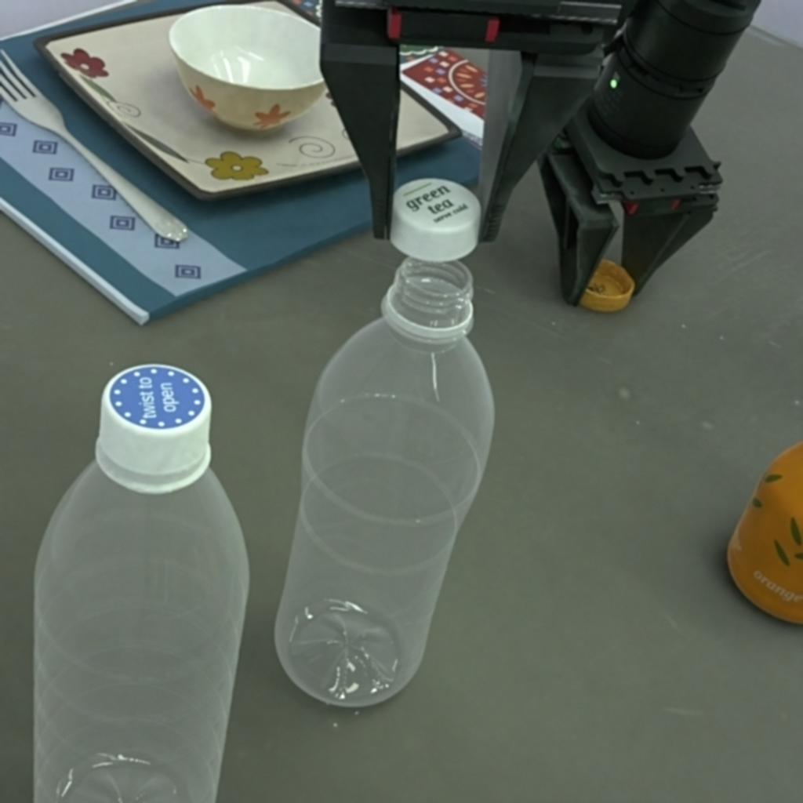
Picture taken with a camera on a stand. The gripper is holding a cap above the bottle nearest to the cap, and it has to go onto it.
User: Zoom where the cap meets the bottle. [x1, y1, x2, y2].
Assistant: [310, 170, 480, 340]
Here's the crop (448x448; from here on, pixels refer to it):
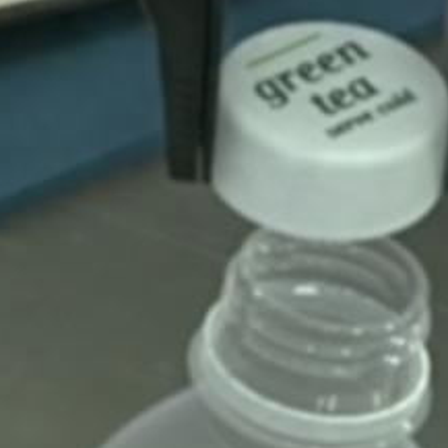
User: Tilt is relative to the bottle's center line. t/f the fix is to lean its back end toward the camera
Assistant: false
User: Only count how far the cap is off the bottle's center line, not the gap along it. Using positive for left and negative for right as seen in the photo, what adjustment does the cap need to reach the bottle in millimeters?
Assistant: -4.5 mm
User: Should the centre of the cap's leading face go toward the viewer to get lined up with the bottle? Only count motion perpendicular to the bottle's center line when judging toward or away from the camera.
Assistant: Yes
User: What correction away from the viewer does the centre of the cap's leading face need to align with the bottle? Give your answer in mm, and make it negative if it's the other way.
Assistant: -4.4
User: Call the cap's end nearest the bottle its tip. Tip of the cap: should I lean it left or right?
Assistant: Left.
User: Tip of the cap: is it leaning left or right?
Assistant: Right.
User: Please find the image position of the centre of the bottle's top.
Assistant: x=334, y=272
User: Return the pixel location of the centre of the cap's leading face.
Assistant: x=323, y=167
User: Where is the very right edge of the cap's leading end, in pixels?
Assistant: x=441, y=187
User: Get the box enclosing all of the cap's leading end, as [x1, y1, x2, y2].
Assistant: [204, 96, 442, 241]
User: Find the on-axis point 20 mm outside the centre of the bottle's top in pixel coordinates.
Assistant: x=365, y=143
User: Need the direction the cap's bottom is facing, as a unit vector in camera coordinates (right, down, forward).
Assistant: [-0.09, 0.72, 0.69]
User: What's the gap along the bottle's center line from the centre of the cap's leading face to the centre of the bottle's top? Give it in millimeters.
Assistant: 12.2 mm
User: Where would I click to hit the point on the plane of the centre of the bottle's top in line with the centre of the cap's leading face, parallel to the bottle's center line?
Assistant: x=305, y=245
